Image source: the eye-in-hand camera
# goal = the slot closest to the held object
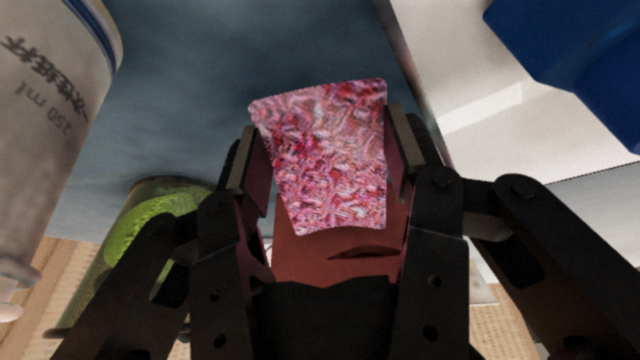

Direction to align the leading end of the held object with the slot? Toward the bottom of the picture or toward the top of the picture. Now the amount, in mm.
7 mm down

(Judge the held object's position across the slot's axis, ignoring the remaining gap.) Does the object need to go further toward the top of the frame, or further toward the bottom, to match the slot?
Further toward the bottom
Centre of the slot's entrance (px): [367, 251]
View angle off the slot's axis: 14°

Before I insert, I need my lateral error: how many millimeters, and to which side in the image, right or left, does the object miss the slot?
17 mm, left

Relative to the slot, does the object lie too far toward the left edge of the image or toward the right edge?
It lies too far toward the left edge.

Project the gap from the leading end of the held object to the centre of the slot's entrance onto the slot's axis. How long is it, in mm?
Unclear when looking along the axis: roughly 17 to 36 mm. A side view would settle it.

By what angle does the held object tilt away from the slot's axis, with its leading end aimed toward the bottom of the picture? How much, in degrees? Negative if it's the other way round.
20
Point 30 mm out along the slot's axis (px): [369, 238]
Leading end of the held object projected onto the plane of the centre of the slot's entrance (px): [342, 241]

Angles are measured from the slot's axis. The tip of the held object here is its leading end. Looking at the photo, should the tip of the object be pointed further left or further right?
It should be pointed further left.

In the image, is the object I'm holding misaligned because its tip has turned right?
Yes
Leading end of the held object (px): [340, 229]
